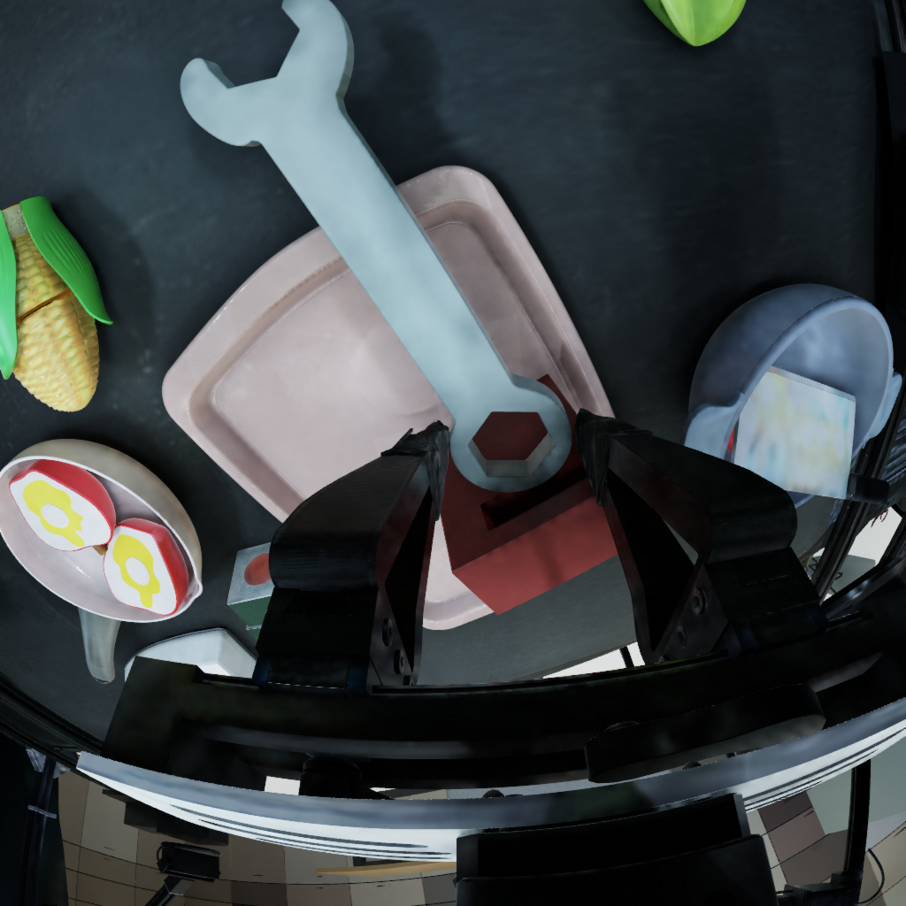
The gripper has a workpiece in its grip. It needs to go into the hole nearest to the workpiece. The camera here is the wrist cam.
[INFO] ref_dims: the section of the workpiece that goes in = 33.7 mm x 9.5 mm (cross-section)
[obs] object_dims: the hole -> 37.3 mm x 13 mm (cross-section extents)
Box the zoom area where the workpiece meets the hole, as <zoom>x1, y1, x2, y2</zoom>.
<zoom>200, 120, 660, 580</zoom>
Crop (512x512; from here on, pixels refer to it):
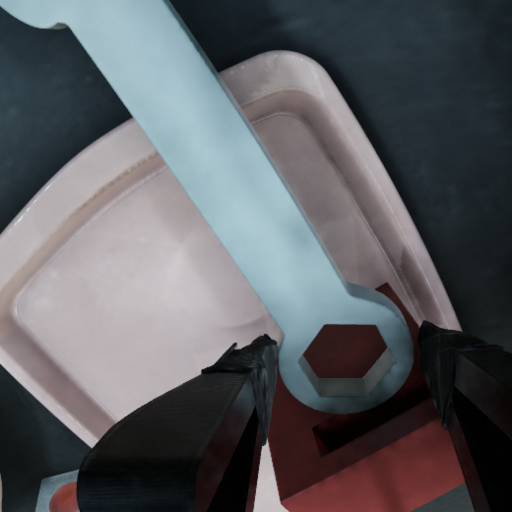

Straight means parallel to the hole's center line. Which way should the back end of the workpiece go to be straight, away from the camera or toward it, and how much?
Toward the camera, 6 degrees.

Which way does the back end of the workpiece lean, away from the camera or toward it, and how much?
Away from the camera, 6 degrees.

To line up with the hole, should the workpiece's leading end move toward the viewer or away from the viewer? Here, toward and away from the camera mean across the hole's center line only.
toward

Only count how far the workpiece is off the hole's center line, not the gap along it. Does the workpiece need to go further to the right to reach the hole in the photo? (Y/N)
N

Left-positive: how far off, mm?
-3 mm

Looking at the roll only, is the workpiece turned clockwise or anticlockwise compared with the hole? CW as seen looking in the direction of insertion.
clockwise

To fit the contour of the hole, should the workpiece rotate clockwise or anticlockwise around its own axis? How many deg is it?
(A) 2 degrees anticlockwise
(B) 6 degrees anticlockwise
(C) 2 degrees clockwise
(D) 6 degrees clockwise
B

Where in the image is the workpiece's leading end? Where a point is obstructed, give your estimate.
(373, 397)

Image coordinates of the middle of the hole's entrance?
(370, 412)

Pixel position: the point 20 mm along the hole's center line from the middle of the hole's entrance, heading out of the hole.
(340, 368)

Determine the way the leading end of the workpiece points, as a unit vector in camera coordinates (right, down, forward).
[0.51, 0.71, 0.49]

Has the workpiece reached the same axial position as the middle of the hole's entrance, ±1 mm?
yes

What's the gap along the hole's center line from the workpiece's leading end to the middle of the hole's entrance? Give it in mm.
1 mm

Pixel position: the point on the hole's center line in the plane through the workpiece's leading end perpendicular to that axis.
(369, 411)

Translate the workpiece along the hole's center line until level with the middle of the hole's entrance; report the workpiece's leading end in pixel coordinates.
(374, 399)
